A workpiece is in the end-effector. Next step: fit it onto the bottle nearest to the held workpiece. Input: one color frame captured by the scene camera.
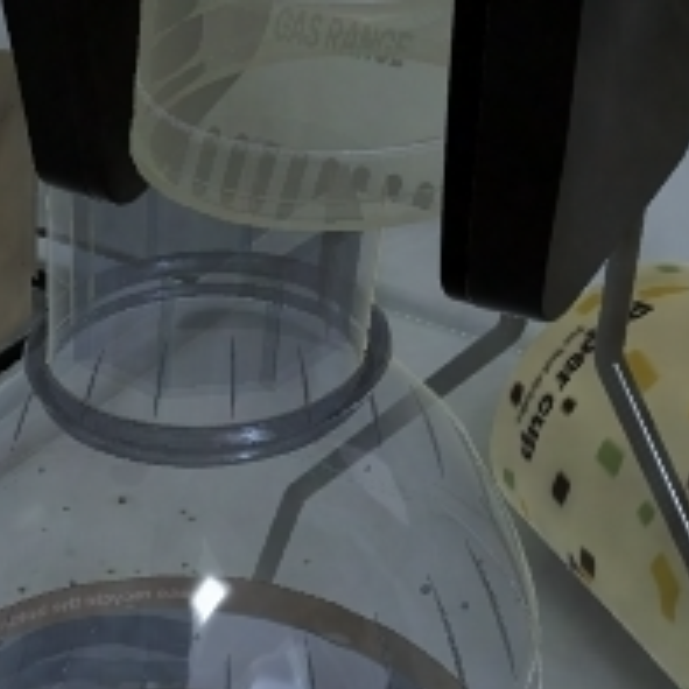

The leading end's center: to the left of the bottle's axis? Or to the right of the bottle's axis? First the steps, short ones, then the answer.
Leading end at x=334, y=134, bottle at x=213, y=204
Gap along the axis ≈ 6.9 mm
Pushed straight on, it lands at x=322, y=232
Its miss has a component of 111.8 px to the right
Scale that way ≈ 14.12 px/mm
Offset = 111.8 / 14.12 = 7.9 mm
So: Right
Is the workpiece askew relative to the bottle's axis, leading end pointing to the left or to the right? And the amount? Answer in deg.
0 degrees
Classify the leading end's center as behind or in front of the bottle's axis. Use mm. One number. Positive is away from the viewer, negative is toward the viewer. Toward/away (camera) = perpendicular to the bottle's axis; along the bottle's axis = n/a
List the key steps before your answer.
Leading end at x=334, y=134, bottle at x=213, y=204
Gap along the axis ≈ 6.9 mm
Pushed straight on, it lands at x=322, y=232
Its miss has a component of 30.0 px toward the viewer
Scale that way ≈ 6.66 px/mm
Offset = 30.0 / 6.66 = 4.5 mm
So: -4.5
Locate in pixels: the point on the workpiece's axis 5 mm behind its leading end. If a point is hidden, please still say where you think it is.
x=343, y=57
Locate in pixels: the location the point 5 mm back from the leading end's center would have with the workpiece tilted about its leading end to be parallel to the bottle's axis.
x=343, y=56
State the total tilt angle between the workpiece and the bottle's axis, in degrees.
0 degrees
